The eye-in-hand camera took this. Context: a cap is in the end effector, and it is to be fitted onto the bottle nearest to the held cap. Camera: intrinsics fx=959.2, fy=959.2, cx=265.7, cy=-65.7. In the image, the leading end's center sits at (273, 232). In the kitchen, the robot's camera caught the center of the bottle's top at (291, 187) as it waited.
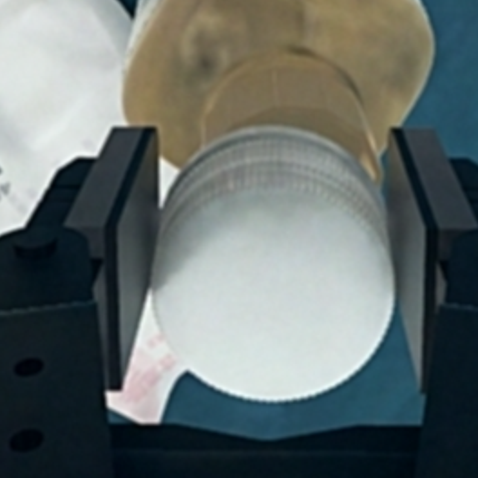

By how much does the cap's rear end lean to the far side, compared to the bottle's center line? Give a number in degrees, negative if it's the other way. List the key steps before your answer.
If it were straight, the cap would be seen about 35° from end-on
It's seen about 29° from end-on
Its rear end leans 35 - 29 = 6° to the near side, so its leading end points to the far side
Answer: -6
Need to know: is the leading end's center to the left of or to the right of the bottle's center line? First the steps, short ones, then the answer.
Leading end at (273, 232), bottle at (291, 187)
Gap along the axis ≈ 9.3 mm
Pushed straight on, it lands at (270, 200)
Its miss has a component of 22.0 px left
Scale that way ≈ 5.74 px/mm
Offset = 22.0 / 5.74 = 3.8 mm
Answer: Left
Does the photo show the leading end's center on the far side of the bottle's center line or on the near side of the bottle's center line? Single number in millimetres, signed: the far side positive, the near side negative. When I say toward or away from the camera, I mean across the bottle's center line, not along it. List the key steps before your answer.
Leading end at (273, 232), bottle at (291, 187)
Gap along the axis ≈ 9.3 mm
Pushed straight on, it lands at (270, 200)
Its miss has a component of 9.9 px to the far side
Scale that way ≈ 4.99 px/mm
Offset = 9.9 / 4.99 = 2.0 mm
Answer: 2.0
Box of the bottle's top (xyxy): [199, 105, 382, 265]
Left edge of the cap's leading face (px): (159, 241)
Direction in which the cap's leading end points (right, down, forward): [0.01, -0.20, 0.98]
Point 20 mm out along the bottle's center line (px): (300, 259)
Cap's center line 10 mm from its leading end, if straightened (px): (276, 270)
